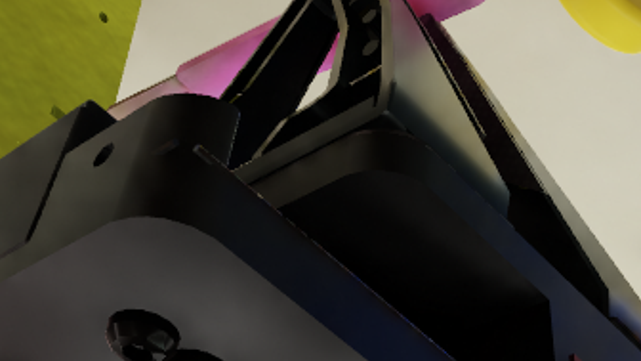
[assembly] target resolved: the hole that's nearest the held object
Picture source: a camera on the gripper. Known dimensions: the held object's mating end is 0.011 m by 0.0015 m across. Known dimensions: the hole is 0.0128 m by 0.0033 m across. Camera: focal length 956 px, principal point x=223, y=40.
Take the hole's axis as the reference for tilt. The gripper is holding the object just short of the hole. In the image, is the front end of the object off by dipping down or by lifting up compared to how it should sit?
up
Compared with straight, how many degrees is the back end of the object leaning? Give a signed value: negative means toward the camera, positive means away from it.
-12°
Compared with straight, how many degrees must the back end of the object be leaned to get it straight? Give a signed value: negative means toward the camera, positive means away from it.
+12°
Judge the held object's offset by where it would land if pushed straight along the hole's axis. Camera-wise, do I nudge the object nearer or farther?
nearer
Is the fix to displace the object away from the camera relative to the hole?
No
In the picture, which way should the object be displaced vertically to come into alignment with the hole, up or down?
Up
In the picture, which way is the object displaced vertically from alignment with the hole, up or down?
Down
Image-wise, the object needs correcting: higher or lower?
Higher
